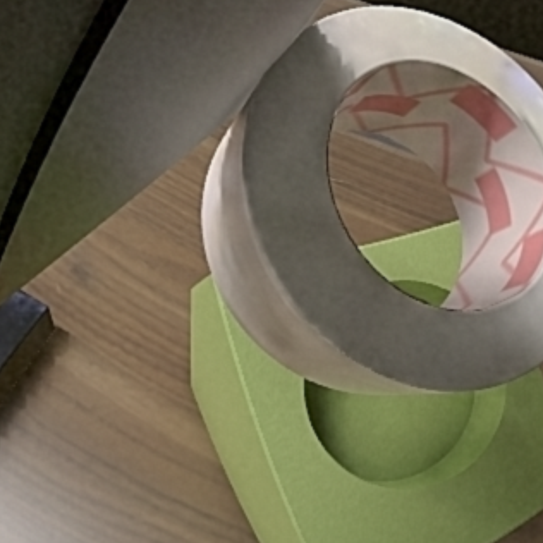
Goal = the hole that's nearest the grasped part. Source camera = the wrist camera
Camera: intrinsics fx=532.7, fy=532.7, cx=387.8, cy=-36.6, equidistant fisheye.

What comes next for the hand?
Move the grasped part 40 mm down in the image and 32 mm away from the camera. Then slide it straight in.
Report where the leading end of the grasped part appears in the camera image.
(372, 226)
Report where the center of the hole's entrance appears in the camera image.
(415, 384)
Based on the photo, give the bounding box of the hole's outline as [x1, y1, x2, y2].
[304, 280, 506, 489]
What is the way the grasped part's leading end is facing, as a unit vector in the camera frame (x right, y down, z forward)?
[-0.48, 0.64, 0.60]
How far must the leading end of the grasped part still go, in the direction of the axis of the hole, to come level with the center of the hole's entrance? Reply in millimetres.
55 mm
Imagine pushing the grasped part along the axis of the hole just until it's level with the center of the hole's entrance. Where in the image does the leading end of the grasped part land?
(284, 273)
